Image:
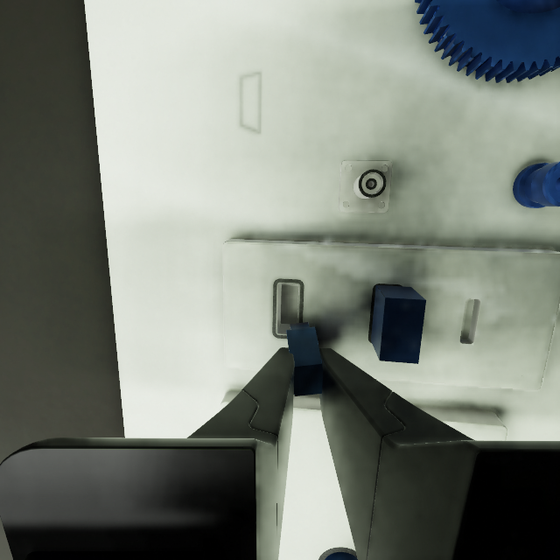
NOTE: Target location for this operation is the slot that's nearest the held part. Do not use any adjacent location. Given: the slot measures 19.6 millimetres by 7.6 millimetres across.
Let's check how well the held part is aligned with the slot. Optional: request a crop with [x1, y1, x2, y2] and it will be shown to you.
[200, 250, 400, 450]
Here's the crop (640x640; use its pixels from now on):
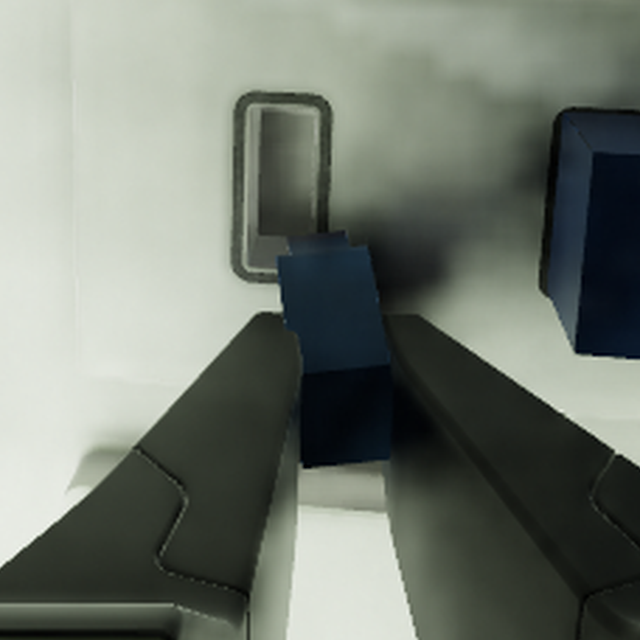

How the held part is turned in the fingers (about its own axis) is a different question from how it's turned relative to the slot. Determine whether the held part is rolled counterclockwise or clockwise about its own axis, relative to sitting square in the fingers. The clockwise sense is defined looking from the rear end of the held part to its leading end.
counterclockwise

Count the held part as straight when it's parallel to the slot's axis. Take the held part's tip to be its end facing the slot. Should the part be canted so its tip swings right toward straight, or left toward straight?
Right

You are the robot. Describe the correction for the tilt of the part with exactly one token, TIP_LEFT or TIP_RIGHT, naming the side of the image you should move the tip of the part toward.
TIP_RIGHT

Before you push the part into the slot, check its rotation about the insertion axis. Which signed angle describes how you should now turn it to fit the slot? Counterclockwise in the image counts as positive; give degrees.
-8.2°

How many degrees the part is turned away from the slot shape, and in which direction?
8.2° counterclockwise

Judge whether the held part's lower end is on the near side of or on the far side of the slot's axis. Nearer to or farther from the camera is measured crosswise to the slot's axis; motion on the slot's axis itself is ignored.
far side

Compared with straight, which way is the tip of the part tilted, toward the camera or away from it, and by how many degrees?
Away from the camera, 2.1°

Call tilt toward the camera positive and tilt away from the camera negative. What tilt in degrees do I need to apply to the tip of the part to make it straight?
+2.1°

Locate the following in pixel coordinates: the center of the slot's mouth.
(280, 190)

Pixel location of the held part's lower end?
(324, 307)

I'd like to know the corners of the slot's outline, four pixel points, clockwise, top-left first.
(250, 106), (316, 110), (310, 271), (246, 267)

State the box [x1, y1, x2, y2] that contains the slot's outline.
[246, 106, 316, 271]

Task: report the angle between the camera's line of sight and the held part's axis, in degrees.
23.5

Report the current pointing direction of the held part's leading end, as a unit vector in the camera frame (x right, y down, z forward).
[-0.01, -0.20, 0.98]

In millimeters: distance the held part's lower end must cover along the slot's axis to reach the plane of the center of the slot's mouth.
1.0 mm

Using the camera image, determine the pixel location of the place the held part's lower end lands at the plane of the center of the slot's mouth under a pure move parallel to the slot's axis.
(325, 303)

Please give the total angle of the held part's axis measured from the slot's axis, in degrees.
7.0
